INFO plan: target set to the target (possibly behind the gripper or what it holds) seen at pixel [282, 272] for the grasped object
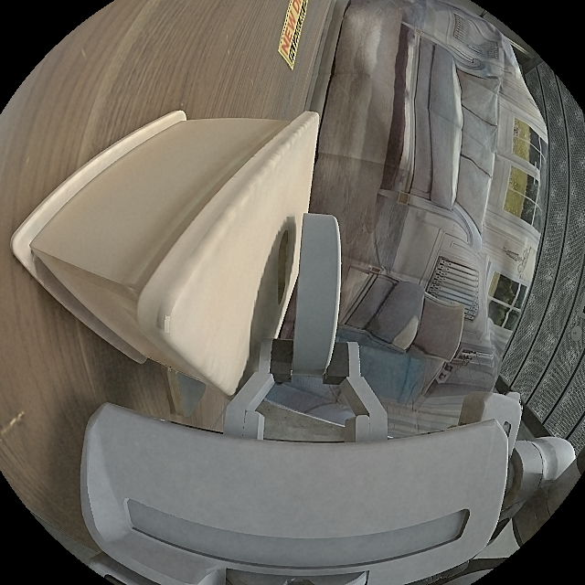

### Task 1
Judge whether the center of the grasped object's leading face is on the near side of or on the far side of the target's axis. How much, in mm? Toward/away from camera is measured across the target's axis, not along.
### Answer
Can't tell exactly from this view: probably between 17.0 mm to the near side and 2.0 mm to the near side. I'd look again from closer, or from another side.
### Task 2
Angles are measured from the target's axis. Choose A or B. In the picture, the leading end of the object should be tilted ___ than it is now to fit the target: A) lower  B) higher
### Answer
B
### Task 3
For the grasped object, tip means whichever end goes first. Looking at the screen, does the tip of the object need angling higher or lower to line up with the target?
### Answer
Higher
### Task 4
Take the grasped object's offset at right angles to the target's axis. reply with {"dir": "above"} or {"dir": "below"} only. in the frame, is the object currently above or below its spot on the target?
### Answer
{"dir": "below"}
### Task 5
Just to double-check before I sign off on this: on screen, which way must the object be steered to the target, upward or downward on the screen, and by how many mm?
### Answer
Upward, 9.6 mm
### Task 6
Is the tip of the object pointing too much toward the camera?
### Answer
Yes
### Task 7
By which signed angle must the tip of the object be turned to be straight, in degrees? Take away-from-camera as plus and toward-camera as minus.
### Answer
+4°
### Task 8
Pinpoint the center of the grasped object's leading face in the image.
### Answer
(298, 293)
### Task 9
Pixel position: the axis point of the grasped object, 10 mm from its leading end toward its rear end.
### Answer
(316, 294)
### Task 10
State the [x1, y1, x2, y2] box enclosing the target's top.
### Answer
[161, 111, 320, 412]
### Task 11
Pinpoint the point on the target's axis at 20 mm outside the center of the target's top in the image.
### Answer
(315, 280)
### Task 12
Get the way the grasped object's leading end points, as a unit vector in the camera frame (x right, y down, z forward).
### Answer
[-1.00, -0.07, 0.04]
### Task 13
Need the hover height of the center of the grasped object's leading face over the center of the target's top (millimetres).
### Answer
12.7
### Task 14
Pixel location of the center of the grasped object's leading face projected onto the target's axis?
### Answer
(303, 277)
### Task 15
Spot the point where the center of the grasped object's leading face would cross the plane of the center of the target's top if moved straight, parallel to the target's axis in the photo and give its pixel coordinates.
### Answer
(276, 288)
